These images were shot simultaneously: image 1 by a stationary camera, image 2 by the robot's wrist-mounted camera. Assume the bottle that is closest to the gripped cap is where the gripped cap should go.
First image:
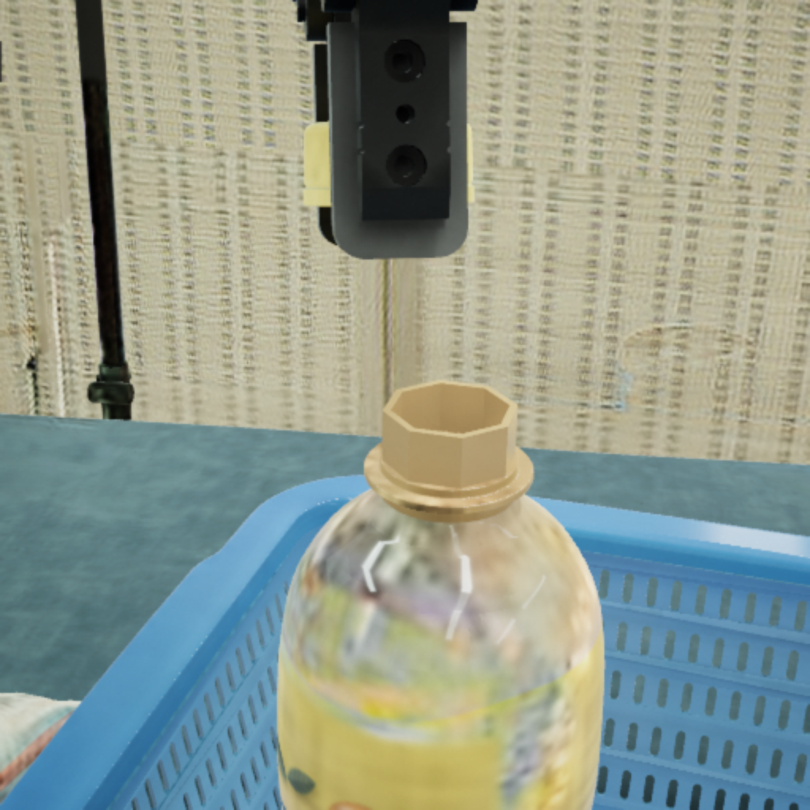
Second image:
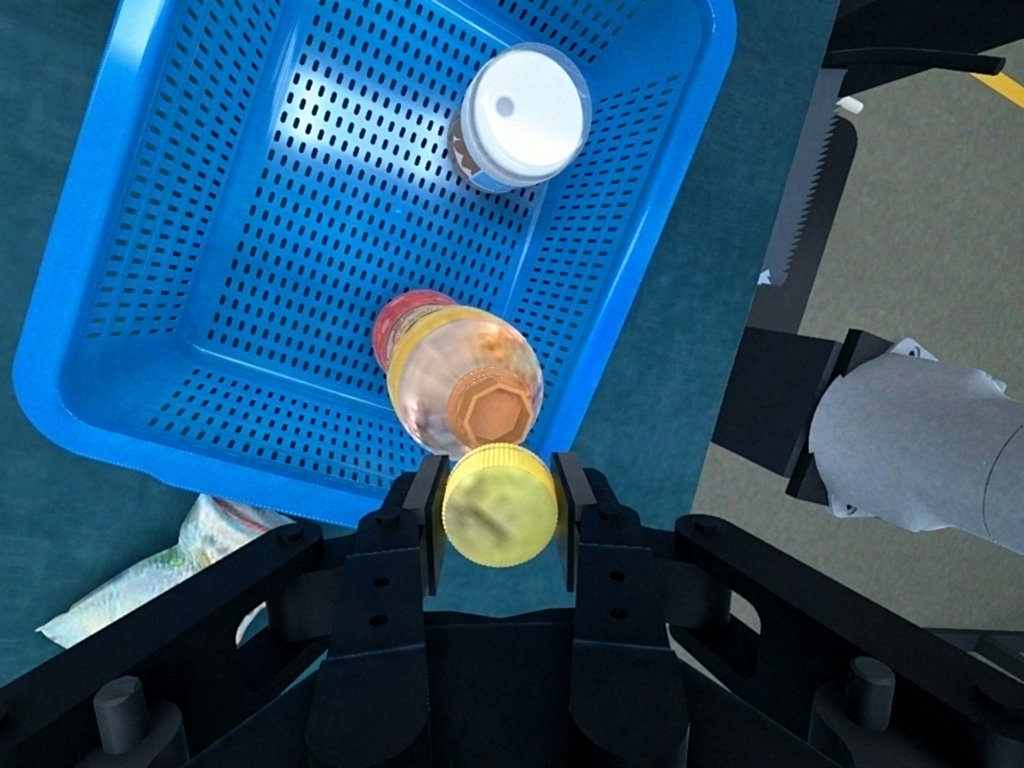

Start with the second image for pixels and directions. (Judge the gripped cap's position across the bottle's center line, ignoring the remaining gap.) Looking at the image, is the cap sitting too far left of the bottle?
Yes
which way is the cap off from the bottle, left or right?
left
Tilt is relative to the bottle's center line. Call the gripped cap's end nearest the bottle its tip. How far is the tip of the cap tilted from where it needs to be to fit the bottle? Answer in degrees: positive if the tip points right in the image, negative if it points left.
+15.4°
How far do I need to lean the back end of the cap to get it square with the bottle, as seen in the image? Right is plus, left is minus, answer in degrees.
15.4°
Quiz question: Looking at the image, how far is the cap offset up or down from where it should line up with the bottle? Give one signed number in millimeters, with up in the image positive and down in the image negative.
-10.7 mm
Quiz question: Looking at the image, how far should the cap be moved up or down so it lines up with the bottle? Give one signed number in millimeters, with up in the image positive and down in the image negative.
+10.7 mm
